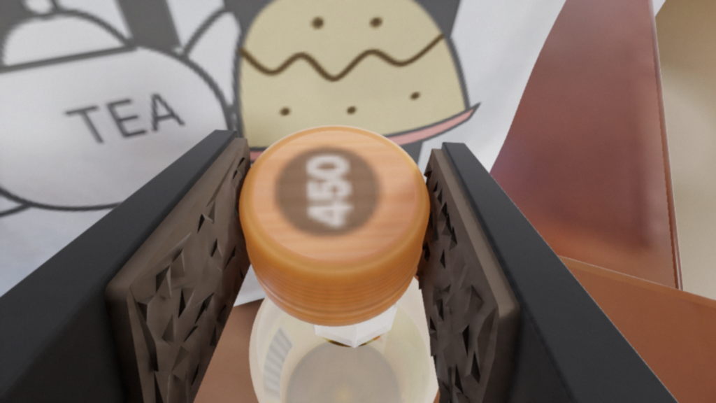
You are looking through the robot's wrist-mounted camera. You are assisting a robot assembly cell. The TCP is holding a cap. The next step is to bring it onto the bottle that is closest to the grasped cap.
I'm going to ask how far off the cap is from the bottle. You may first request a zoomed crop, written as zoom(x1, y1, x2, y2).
zoom(190, 63, 530, 403)
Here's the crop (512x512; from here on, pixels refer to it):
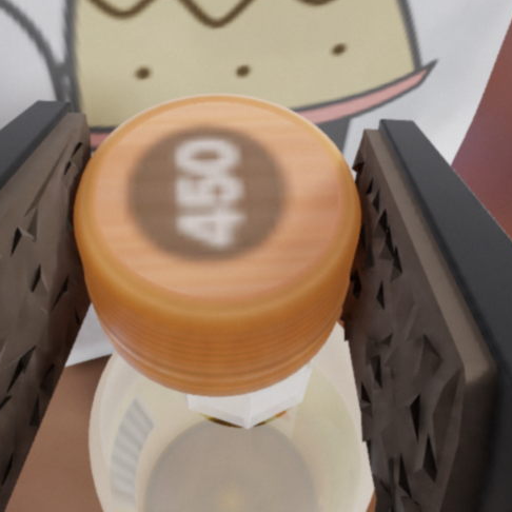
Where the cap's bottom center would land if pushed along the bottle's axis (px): (219, 339)
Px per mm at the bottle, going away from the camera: 5.8
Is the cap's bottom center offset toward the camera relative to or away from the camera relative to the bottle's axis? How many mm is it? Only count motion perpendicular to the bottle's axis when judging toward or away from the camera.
Toward, 4.2 mm
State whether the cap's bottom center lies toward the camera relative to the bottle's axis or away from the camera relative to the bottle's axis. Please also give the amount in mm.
Toward, 4.2 mm
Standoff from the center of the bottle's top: 19.9 mm
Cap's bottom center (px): (219, 277)
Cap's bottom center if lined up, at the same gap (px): (249, 249)
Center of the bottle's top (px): (244, 314)
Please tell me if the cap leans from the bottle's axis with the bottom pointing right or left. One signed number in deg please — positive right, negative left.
0
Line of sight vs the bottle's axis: 25°
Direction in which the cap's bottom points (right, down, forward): [-0.04, 0.57, 0.82]
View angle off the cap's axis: 29°
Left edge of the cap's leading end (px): (94, 273)
